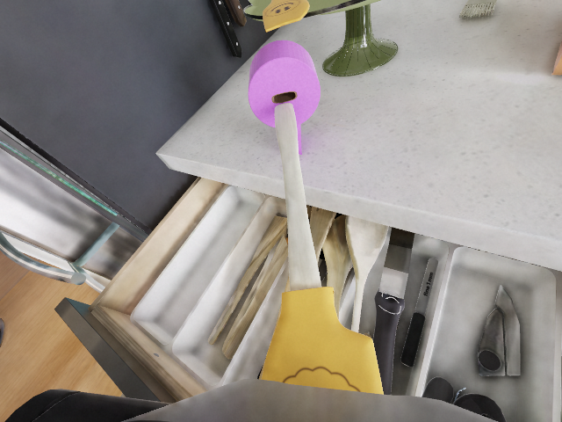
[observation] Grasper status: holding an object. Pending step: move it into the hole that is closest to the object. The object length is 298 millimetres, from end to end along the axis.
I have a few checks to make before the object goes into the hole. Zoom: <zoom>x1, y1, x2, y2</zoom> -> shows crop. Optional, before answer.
<zoom>240, 60, 340, 160</zoom>
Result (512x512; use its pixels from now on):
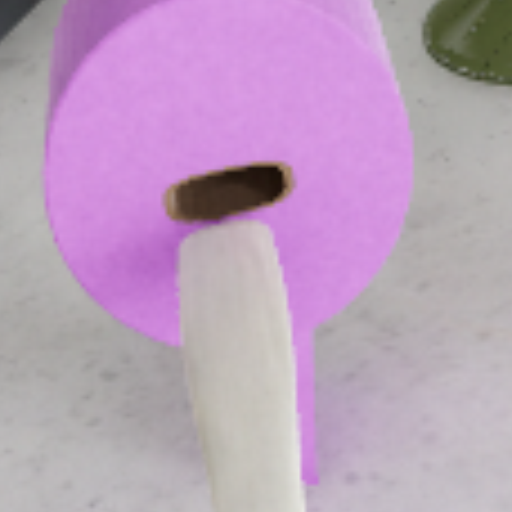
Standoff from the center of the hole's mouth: 9 mm
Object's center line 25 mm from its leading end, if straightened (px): (230, 303)
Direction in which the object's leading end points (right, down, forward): [-0.06, -0.83, 0.55]
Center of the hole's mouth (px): (228, 192)
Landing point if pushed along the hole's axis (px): (221, 206)
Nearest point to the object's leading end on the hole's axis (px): (231, 216)
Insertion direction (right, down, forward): [-0.05, -0.79, 0.61]
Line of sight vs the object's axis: 33 degrees
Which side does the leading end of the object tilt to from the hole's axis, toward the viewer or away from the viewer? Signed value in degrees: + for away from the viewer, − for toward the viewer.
-4
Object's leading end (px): (223, 231)
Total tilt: 4 degrees
